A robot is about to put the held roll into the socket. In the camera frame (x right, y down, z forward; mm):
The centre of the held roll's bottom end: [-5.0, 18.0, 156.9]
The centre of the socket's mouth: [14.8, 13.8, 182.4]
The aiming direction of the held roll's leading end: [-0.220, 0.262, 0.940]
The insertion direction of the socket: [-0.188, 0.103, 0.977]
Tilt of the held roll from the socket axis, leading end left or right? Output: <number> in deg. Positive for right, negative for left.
-2

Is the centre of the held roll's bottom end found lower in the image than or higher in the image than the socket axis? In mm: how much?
Lower, 6.8 mm

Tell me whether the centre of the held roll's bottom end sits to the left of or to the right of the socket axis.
Left

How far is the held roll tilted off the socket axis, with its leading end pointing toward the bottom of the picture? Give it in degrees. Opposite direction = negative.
9
